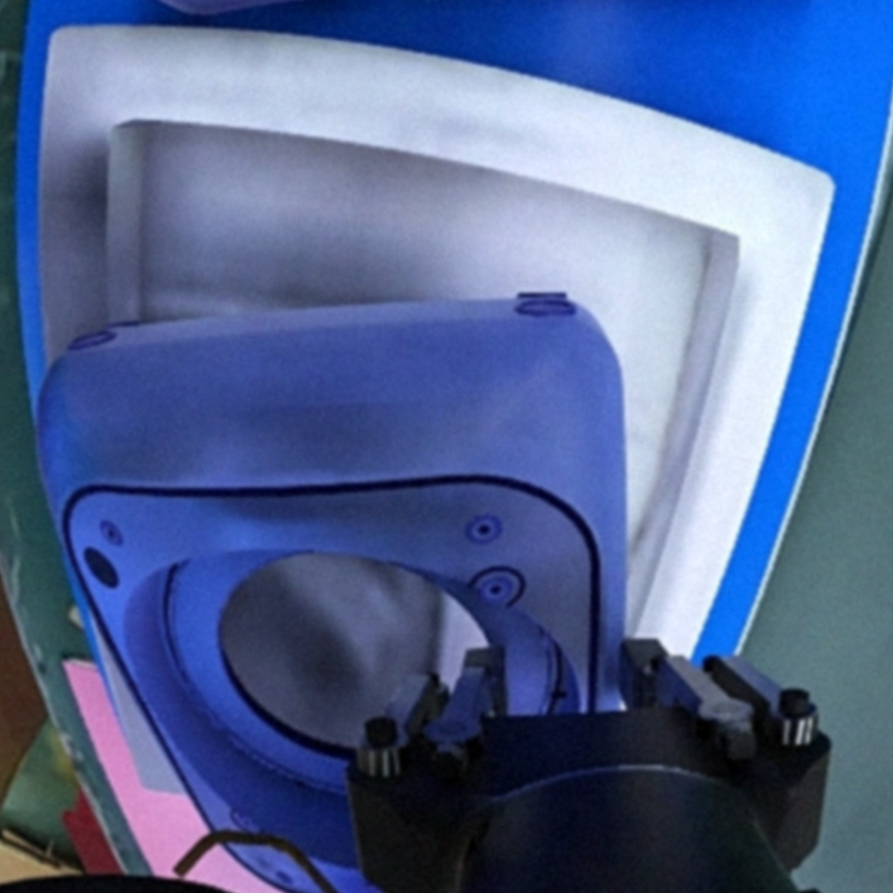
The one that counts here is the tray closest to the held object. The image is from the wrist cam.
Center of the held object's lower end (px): (366, 634)
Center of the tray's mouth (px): (383, 560)
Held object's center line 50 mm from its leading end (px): (342, 739)
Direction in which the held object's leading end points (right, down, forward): [-0.07, -0.43, 0.90]
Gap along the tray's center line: 0.0180 m
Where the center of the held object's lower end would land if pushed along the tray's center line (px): (371, 602)
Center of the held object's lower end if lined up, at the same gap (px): (378, 590)
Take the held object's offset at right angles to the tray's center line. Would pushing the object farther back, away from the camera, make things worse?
Yes
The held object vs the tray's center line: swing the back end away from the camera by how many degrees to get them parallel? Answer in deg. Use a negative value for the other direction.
0
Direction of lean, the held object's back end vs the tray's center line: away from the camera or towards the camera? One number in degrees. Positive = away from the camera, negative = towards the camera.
0
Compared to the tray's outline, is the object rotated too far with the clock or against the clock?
against
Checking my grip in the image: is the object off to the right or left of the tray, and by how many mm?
Left, 2.0 mm
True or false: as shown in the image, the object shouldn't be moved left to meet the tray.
True
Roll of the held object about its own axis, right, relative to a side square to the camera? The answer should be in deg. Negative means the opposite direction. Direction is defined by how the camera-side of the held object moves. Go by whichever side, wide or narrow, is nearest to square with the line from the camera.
-20
